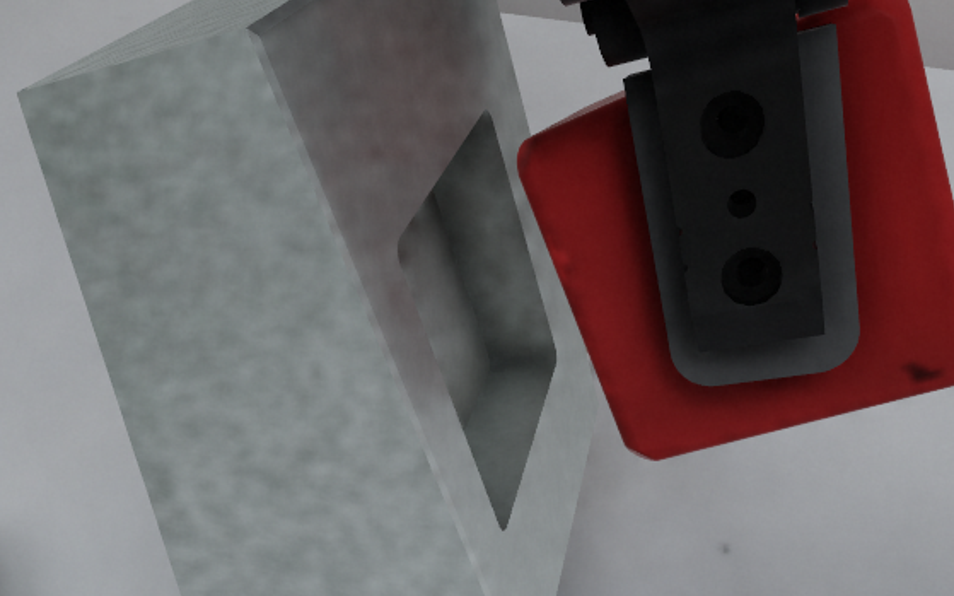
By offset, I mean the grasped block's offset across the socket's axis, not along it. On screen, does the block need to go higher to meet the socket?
No
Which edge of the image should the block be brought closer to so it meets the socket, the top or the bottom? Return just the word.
bottom
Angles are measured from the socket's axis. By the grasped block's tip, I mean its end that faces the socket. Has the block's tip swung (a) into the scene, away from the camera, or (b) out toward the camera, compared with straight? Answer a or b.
a
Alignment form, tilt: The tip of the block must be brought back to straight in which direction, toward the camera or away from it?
The tip must be brought back 2° toward the camera.
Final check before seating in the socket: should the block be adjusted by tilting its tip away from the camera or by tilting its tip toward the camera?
It should be adjusted by tilting its tip 2° toward the camera.
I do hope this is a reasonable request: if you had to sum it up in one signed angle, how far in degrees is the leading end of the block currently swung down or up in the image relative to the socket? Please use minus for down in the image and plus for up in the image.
-11°
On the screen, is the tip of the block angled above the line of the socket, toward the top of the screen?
No
